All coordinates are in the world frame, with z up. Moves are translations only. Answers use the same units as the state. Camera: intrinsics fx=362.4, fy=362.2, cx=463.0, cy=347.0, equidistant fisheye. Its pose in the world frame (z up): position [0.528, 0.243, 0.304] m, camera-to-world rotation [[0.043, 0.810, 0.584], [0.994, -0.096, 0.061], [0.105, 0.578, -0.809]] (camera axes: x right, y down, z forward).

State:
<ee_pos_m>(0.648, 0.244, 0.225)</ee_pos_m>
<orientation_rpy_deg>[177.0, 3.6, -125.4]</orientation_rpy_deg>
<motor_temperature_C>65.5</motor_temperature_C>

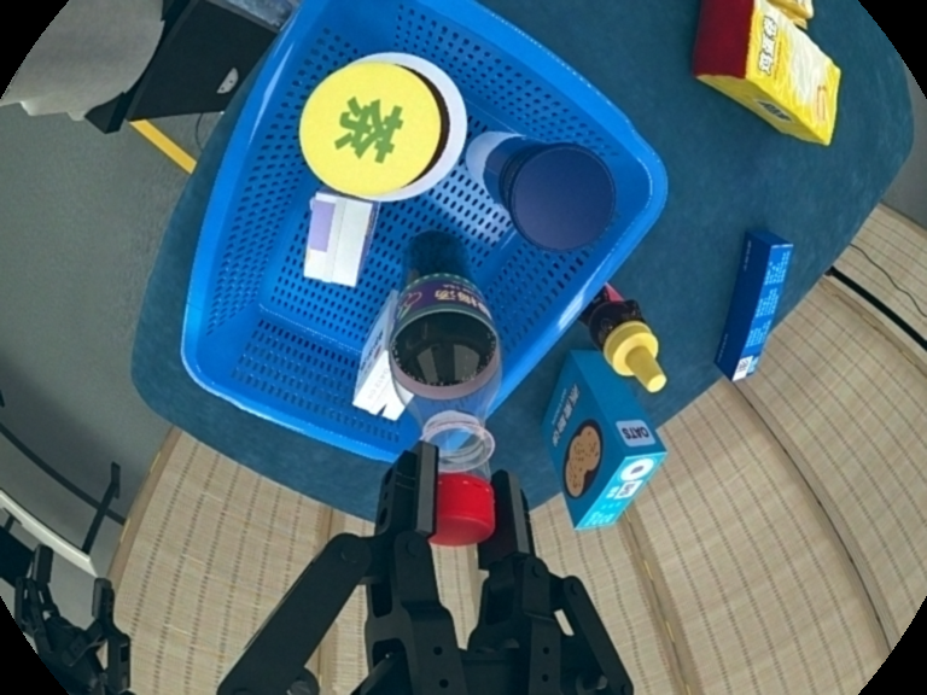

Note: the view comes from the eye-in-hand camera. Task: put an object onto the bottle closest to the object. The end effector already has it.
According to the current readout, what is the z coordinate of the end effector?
0.225 m

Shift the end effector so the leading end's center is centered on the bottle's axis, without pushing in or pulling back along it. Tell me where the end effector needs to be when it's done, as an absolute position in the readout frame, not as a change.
(0.645, 0.247, 0.225)

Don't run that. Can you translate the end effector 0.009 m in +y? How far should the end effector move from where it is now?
(0.000, 0.009, 0.000)
